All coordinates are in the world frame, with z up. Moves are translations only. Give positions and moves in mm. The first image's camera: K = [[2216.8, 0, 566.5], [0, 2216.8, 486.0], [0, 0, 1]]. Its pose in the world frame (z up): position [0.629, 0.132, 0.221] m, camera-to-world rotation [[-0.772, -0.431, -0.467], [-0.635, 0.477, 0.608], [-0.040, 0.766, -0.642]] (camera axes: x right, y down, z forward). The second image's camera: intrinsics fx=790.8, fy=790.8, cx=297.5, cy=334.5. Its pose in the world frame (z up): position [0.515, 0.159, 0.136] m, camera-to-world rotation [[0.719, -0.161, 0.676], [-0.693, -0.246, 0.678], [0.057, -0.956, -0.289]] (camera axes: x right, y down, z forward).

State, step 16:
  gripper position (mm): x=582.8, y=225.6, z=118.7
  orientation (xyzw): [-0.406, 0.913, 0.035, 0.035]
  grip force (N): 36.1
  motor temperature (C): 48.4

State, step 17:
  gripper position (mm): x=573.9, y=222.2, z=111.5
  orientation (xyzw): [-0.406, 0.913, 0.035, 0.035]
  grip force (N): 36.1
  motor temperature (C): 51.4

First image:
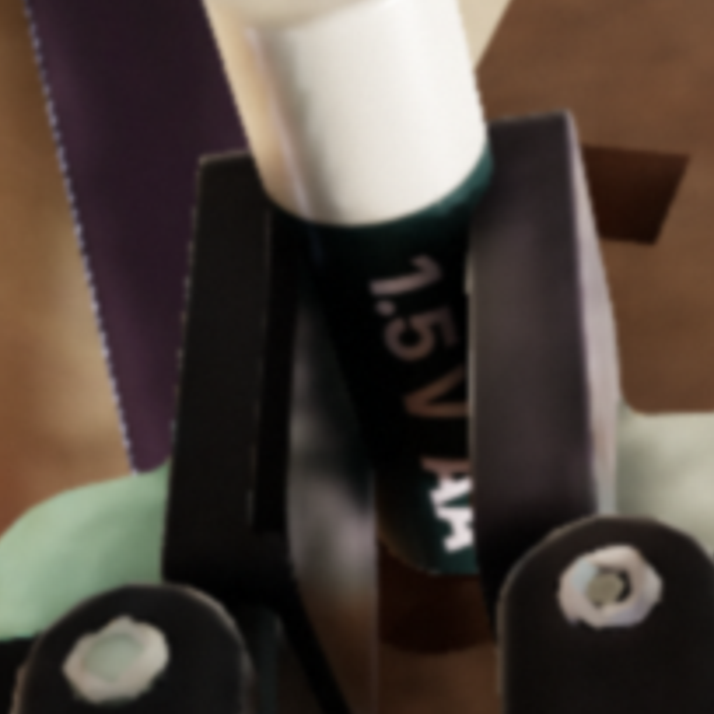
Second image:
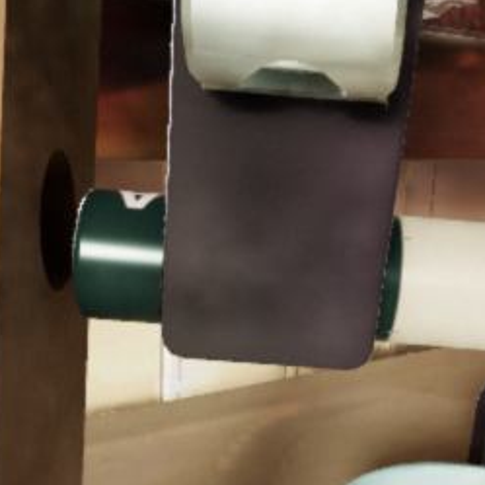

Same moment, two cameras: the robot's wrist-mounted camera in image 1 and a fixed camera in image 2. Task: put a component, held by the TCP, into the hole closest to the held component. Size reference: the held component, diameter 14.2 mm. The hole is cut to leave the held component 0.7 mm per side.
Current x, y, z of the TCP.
x=573.9, y=222.2, z=111.5

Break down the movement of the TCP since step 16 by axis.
x=-8.9, y=-3.4, z=-7.2

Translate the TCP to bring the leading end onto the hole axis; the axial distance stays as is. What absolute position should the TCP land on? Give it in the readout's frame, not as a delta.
x=575.3, y=223.8, z=114.4
